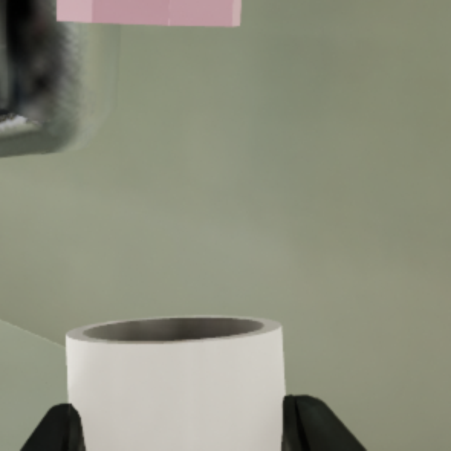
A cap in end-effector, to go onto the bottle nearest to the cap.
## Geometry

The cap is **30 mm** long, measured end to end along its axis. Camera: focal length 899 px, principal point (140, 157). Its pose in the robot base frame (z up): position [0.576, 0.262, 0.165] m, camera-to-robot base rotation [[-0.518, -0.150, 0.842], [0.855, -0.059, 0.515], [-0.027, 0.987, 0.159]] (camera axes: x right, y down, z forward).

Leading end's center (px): (173, 328)
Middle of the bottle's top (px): (150, 23)
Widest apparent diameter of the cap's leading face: 216 px
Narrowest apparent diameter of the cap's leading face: 27 px
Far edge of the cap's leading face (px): (173, 316)
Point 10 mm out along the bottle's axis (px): (147, 123)
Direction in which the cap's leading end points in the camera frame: [-0.05, -1.00, 0.07]
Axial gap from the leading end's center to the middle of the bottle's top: 33.1 mm
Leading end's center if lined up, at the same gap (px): (141, 340)

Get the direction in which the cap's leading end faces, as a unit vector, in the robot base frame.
[0.23, 0.05, -0.97]

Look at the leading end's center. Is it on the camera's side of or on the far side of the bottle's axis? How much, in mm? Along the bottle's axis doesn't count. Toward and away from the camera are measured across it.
Unclear from this view: probably between 2.0 mm to the camera's side and 27.0 mm to the far side. I'd look again from closer, or from another side.

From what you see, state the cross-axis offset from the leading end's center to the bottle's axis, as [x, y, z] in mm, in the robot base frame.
[-1.5, -5.0, 0.0]

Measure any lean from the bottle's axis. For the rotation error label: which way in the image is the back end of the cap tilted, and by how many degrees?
Right, 4.6°

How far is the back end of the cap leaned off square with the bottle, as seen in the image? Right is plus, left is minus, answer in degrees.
4.6°

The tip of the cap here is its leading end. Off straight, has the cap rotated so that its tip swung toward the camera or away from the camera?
Away from the camera

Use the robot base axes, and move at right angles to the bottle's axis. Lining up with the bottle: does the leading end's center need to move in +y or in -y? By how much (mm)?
-y, 5.0 mm
